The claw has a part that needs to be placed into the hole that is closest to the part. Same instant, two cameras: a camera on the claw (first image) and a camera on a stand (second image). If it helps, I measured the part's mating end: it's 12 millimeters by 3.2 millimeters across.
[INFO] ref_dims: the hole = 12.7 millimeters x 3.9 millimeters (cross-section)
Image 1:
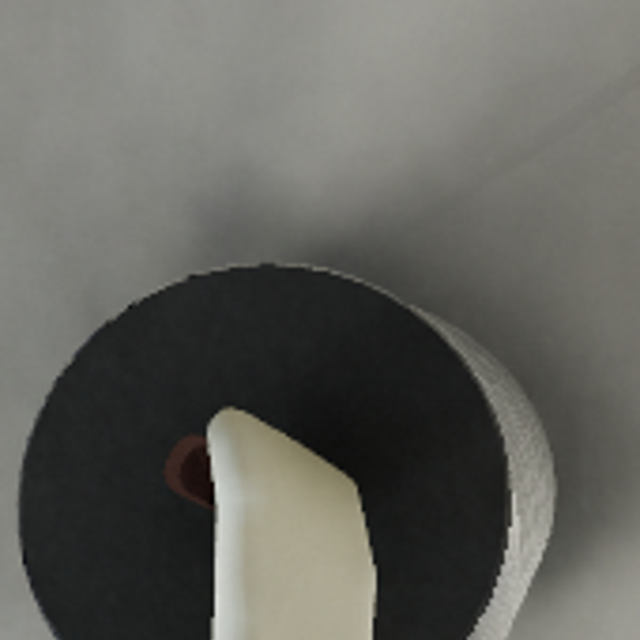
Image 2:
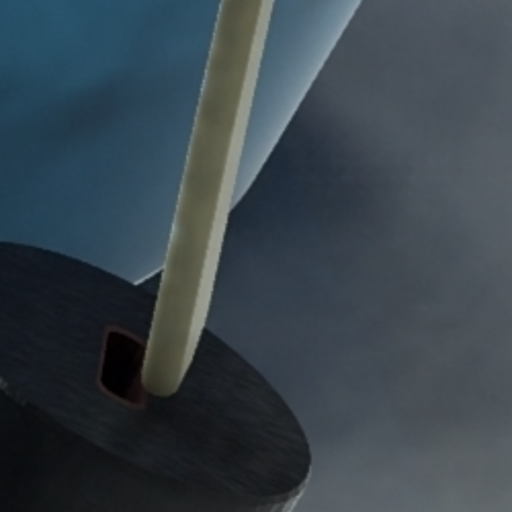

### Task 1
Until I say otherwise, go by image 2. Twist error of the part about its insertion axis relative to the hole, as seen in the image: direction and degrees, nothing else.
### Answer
clockwise 6°

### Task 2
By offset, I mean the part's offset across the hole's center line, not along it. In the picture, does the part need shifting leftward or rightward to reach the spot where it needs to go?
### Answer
It needs shifting leftward.

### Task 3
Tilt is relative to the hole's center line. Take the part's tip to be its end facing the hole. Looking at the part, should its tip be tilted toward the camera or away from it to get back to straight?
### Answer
toward

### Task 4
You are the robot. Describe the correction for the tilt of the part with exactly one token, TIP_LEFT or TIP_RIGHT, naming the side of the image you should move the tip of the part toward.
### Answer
TIP_LEFT

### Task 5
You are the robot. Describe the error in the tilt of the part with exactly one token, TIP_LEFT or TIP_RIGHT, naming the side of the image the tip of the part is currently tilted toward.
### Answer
TIP_RIGHT

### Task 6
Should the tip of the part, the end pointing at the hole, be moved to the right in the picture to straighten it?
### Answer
No
